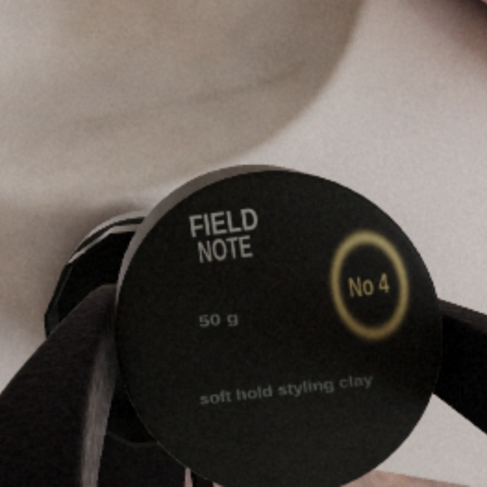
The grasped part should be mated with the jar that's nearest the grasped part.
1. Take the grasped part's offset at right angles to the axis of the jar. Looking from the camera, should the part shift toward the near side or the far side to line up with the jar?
Far side
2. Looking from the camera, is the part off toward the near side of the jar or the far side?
Near side
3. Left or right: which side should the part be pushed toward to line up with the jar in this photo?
left
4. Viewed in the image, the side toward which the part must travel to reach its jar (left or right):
Left
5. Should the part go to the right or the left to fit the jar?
It should go to the left.
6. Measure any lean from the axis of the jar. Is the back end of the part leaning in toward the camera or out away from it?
away
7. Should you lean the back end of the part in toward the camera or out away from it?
toward
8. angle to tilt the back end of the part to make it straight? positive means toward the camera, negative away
+4°
